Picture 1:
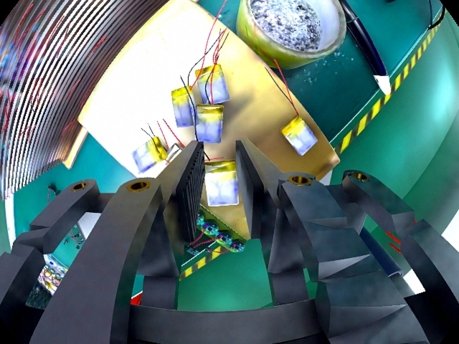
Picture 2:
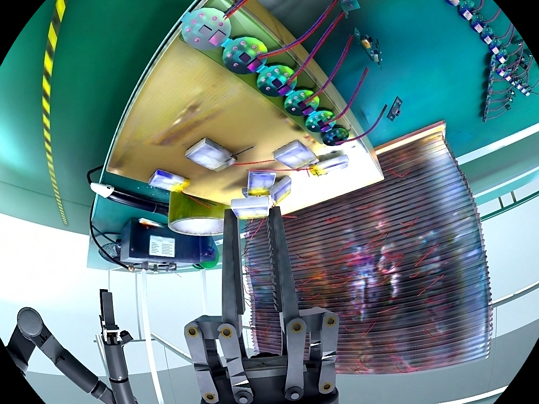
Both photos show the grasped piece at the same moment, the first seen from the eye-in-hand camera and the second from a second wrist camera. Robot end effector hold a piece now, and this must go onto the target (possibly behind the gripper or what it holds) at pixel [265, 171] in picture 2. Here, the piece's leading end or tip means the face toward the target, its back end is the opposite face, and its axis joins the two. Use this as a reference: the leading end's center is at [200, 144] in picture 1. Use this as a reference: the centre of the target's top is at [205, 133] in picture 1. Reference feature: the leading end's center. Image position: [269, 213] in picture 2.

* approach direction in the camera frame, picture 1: [-0.04, -0.36, 0.93]
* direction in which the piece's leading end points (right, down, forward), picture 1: [-0.05, -0.31, 0.95]
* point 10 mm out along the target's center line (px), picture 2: [266, 183]
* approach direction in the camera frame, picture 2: [-0.10, -0.93, 0.36]
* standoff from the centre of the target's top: 33.5 mm
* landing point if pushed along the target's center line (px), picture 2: [264, 171]
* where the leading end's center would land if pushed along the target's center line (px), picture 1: [205, 134]
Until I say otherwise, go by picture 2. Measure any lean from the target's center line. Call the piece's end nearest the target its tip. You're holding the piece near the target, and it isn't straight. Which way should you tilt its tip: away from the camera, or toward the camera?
away
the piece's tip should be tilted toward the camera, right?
no
